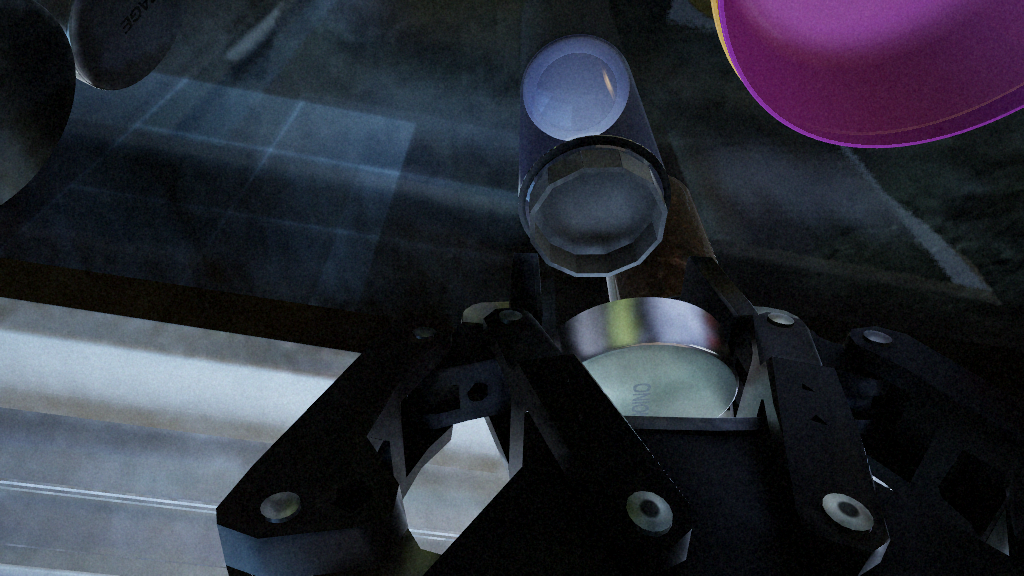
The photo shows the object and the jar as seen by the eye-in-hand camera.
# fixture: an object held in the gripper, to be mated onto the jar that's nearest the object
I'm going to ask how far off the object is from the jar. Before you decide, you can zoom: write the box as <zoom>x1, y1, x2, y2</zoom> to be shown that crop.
<zoom>460, 130, 820, 490</zoom>
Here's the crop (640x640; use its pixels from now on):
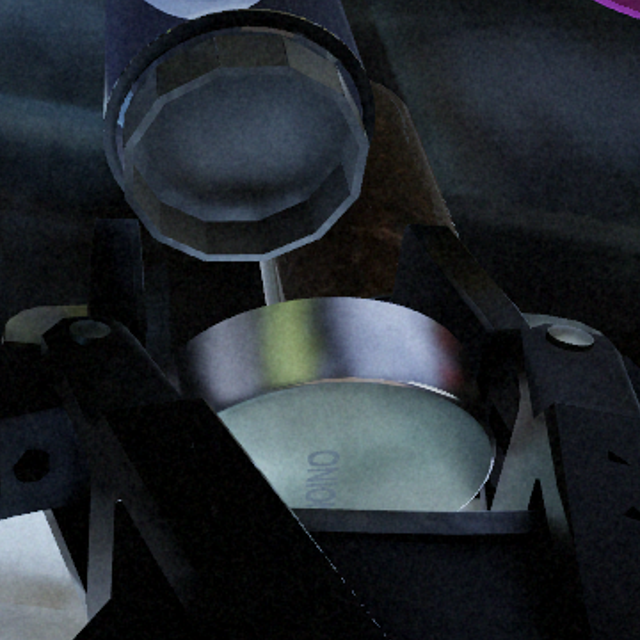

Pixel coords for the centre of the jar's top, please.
[243, 172]

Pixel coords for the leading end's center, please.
[307, 401]

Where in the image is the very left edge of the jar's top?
[123, 194]

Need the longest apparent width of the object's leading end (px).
325 px

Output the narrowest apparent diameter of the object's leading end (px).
185 px

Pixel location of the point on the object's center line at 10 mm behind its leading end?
[318, 464]

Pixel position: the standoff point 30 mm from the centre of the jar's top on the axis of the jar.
[264, 309]

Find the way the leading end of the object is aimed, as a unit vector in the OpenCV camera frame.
[0.00, -0.74, 0.68]

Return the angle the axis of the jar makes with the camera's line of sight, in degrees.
37°

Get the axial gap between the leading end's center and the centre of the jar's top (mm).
34.2 mm

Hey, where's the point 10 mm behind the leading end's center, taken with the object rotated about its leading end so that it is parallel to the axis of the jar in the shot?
[317, 460]

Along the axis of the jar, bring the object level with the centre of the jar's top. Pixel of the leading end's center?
[277, 239]

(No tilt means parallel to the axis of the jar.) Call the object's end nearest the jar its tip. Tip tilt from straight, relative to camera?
5° toward the camera.

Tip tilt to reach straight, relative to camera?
5° away from the camera.

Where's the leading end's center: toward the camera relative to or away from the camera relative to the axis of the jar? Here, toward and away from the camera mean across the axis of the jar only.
Away

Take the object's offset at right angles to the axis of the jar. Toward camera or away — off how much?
14.6 mm away from the camera.
